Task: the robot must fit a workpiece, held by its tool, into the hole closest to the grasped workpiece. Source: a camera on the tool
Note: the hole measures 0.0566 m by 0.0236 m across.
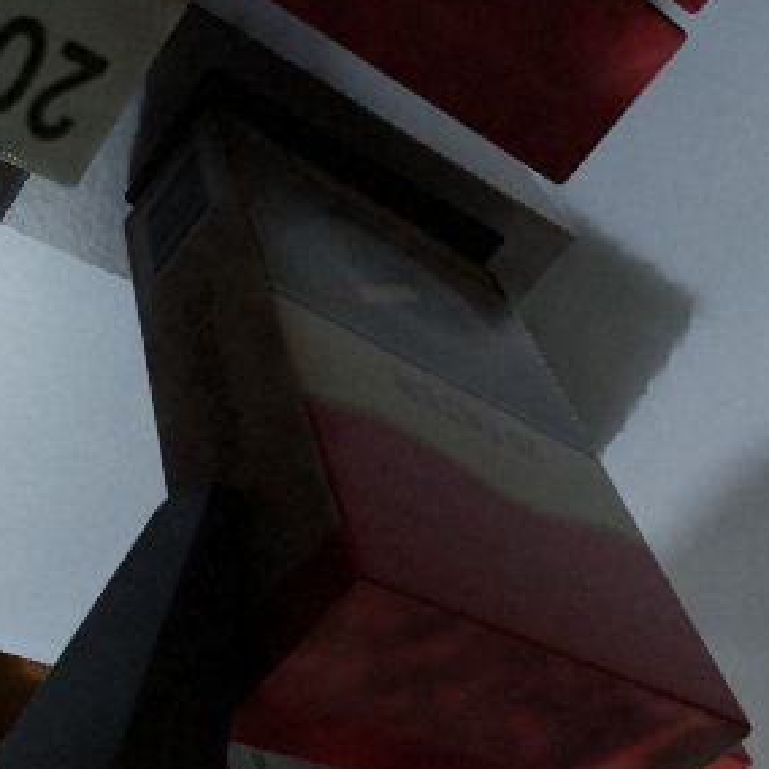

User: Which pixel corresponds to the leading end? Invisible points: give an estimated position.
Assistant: [318, 249]
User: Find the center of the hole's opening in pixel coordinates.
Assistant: [325, 219]
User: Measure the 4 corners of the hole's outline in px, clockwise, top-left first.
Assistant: [211, 64], [507, 237], [416, 345], [121, 199]
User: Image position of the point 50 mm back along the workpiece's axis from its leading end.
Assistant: [404, 473]
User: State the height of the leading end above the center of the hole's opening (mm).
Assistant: 3 mm
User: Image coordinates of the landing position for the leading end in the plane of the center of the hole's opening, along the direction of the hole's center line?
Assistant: [313, 239]
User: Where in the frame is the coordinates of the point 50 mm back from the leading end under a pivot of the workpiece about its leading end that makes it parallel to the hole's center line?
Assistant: [412, 469]
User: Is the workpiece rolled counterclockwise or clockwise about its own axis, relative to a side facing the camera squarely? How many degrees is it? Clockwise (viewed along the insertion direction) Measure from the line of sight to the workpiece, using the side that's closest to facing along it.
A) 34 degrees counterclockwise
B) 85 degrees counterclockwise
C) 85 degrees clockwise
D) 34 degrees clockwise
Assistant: A
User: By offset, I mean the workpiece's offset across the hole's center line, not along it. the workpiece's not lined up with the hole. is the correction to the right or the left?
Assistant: to the right
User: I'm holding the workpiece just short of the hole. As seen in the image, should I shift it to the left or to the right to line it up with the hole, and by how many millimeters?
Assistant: To the right, 3 mm
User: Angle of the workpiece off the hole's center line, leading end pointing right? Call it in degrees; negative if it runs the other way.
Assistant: 1
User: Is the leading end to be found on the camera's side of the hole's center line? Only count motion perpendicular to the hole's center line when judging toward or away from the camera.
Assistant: No
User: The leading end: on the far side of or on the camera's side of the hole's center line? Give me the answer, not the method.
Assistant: Far side
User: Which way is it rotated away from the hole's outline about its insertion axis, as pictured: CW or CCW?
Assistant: CW
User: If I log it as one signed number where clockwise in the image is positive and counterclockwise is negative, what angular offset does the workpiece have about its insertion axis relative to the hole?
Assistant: 2°
